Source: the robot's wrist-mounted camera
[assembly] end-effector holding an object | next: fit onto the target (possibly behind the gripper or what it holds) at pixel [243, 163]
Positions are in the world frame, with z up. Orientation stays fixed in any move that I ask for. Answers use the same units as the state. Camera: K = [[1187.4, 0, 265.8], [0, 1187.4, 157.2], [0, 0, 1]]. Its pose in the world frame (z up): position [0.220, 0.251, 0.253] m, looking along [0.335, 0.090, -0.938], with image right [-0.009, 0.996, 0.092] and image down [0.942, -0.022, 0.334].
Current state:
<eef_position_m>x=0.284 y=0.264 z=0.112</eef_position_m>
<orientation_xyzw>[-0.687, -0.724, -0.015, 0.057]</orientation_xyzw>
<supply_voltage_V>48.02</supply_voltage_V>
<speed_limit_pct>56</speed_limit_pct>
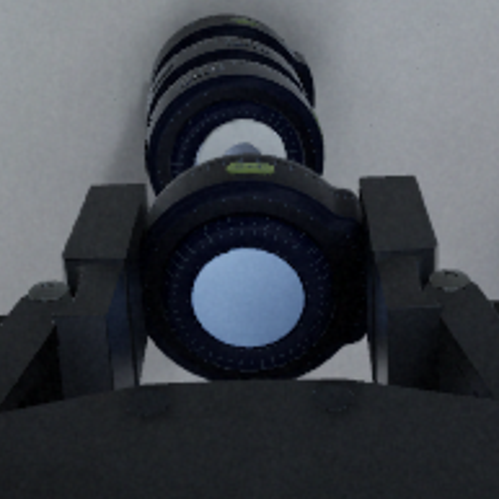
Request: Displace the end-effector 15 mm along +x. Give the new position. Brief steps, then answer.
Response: Now at x=0.284 y=0.264 z=0.112
Move by x=0.015 y=0.000 z=0.000
x: 0.284 + 0.015 = 0.299
y: 0.264 + 0.000 = 0.264
z: 0.112 + 0.000 = 0.112
Final answer: x=0.299 y=0.264 z=0.112
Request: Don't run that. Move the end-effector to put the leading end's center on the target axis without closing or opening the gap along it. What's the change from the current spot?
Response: x=0.000 y=0.001 z=0.000
